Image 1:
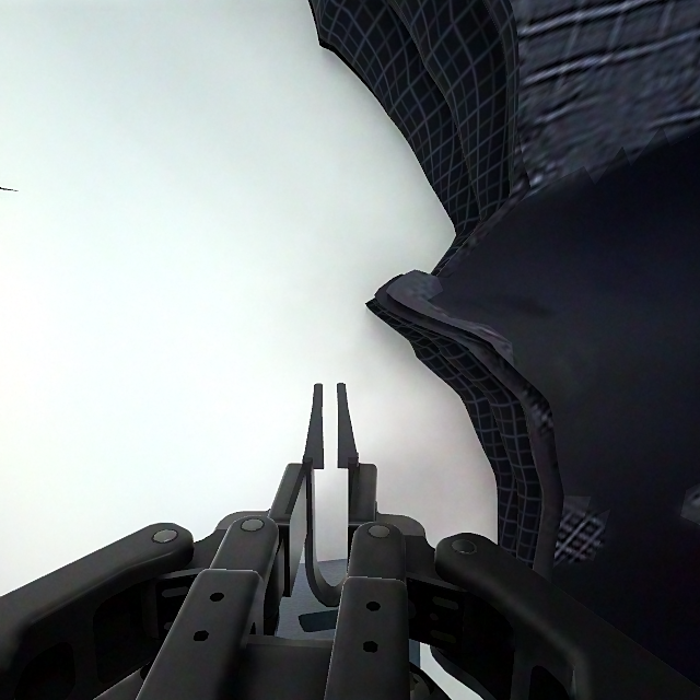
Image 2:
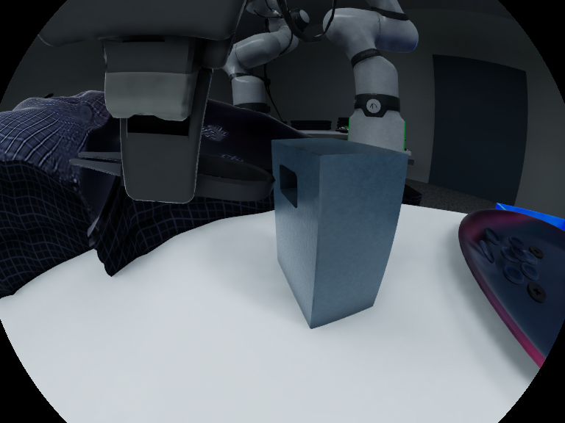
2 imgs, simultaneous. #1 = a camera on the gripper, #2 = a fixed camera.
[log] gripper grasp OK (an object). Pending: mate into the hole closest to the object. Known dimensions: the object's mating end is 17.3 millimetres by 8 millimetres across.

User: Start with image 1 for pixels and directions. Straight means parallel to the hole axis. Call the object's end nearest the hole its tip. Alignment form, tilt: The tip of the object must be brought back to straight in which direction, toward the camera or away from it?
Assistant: The tip must be brought back 19° toward the camera.

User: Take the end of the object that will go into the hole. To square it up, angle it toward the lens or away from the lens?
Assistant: Toward the lens

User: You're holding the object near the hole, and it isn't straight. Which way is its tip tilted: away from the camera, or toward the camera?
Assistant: away

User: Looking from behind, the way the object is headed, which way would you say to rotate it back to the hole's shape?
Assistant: Counterclockwise.

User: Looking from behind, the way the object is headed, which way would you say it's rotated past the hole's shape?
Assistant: Clockwise.
